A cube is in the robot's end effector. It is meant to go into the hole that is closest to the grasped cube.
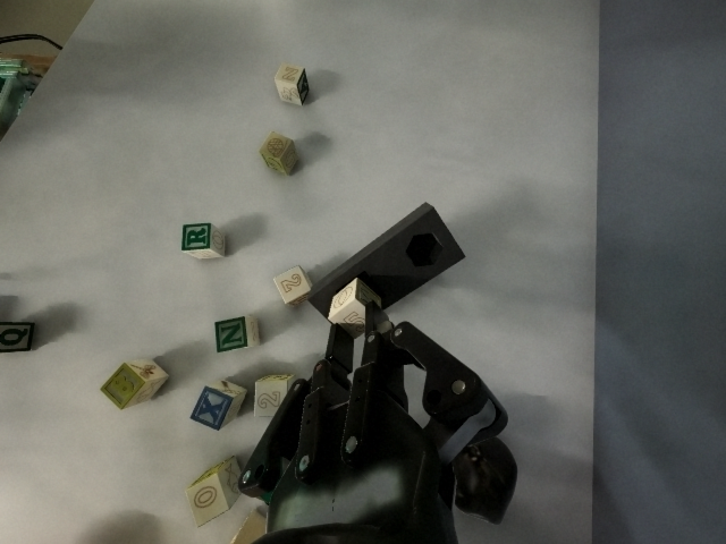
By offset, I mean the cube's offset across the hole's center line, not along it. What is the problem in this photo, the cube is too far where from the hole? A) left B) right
A
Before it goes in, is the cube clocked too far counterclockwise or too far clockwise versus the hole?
counterclockwise
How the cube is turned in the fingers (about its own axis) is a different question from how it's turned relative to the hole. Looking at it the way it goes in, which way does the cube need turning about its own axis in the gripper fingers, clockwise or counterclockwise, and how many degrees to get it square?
7° clockwise
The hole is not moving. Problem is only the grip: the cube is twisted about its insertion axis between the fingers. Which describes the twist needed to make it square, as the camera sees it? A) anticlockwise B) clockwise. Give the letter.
B
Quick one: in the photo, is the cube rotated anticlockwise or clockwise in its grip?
It's rotated anticlockwise in its grip.
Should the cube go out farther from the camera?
No
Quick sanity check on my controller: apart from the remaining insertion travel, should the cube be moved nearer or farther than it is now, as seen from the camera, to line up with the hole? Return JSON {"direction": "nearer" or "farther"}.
{"direction": "nearer"}
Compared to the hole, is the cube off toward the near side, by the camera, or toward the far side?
Toward the far side, 2.1 mm.
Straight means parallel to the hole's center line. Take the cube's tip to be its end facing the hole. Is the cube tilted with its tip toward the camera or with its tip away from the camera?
It's tilted 5° with its tip toward the camera.
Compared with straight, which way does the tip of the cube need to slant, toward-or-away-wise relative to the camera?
Away from the camera
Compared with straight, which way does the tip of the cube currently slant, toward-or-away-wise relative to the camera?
Toward the camera
